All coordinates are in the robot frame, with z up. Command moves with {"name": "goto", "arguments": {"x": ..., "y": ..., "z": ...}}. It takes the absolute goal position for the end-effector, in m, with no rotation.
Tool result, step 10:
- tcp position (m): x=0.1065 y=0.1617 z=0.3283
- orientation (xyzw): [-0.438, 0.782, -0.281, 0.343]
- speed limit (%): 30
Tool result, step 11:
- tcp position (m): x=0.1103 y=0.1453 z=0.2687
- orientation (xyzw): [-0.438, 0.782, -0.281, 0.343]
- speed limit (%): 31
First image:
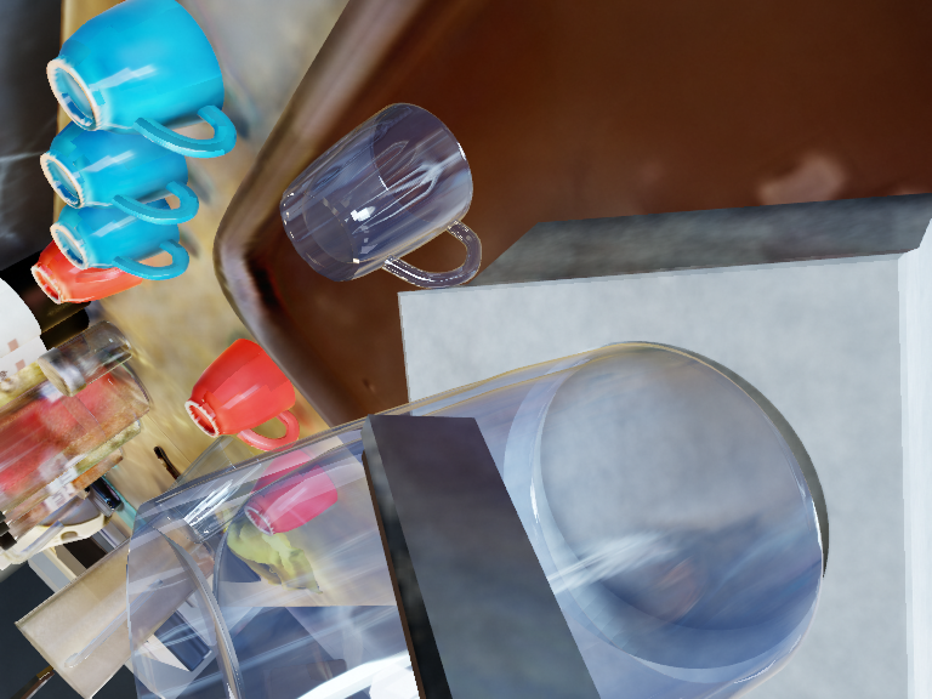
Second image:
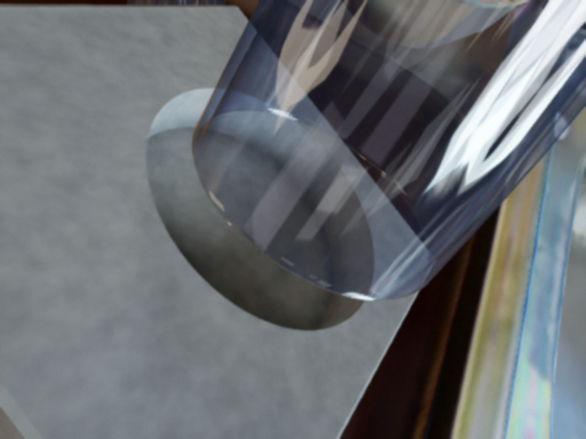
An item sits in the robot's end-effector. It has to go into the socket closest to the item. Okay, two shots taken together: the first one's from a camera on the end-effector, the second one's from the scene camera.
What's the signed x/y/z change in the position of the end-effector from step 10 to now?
x=0.0038 y=-0.0164 z=-0.0596
